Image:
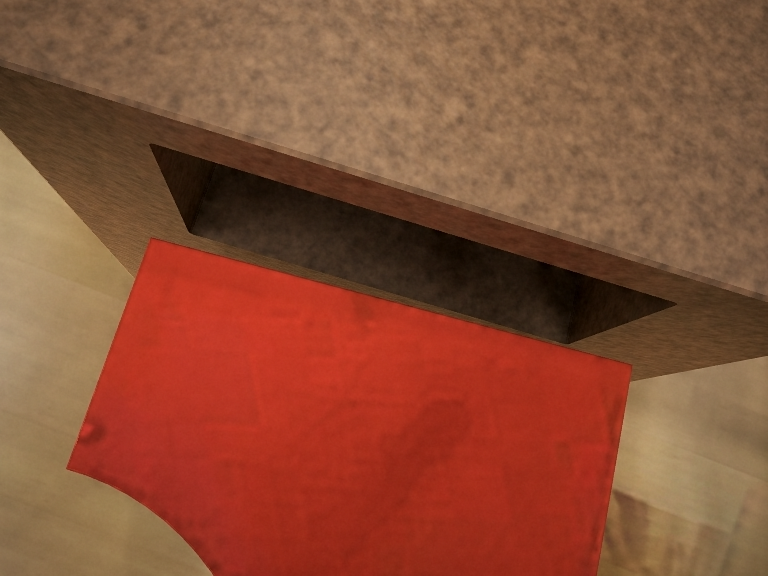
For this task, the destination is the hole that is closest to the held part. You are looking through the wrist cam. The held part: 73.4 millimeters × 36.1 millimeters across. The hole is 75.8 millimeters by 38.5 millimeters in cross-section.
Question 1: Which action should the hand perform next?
Roll the held part 6° clockwise, as seen from its back end. Move the held part 8 mm to the near side. Then slide it straight in.
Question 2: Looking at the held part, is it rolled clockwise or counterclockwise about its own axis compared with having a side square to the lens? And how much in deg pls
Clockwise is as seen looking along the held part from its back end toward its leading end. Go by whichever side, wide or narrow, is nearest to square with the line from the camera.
0°
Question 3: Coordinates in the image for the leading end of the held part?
[384, 321]
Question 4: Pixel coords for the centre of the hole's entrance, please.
[398, 263]
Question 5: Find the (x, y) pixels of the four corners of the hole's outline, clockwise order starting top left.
[147, 142], [679, 303], [566, 344], [189, 233]
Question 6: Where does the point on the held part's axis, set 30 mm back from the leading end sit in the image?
[338, 497]
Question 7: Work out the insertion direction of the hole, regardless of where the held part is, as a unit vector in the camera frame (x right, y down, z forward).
[0.25, -0.93, 0.26]
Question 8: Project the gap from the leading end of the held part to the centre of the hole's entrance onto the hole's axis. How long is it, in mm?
8 mm
